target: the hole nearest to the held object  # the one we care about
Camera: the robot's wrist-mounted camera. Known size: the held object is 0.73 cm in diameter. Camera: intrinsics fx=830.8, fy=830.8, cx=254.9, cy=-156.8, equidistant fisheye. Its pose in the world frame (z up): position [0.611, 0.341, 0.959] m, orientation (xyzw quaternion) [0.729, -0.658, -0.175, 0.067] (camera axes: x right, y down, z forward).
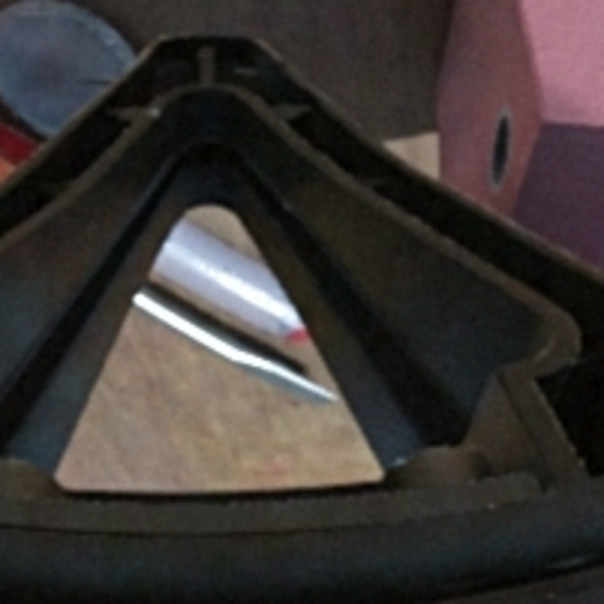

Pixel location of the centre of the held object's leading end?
(267, 96)

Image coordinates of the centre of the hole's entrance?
(500, 150)

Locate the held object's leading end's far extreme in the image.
(269, 97)

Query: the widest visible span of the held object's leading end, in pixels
60

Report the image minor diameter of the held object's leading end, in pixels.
4

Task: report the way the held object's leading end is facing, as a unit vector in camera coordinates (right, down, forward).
[0.99, 0.05, -0.10]

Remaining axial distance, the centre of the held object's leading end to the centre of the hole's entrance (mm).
28.2 mm

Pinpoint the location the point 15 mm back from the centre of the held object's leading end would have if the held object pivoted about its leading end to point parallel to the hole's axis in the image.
(144, 75)

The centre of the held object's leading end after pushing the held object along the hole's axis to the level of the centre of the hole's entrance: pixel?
(502, 126)

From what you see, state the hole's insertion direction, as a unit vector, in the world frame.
[0.00, -1.00, 0.00]

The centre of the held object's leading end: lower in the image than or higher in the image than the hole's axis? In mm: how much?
2.8 mm higher

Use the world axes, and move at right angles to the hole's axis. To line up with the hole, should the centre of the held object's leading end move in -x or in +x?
-x

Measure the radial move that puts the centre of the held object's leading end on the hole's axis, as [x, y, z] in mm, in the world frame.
[-1.9, 0.0, 2.2]

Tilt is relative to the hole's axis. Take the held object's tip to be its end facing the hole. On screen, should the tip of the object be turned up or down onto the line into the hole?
down
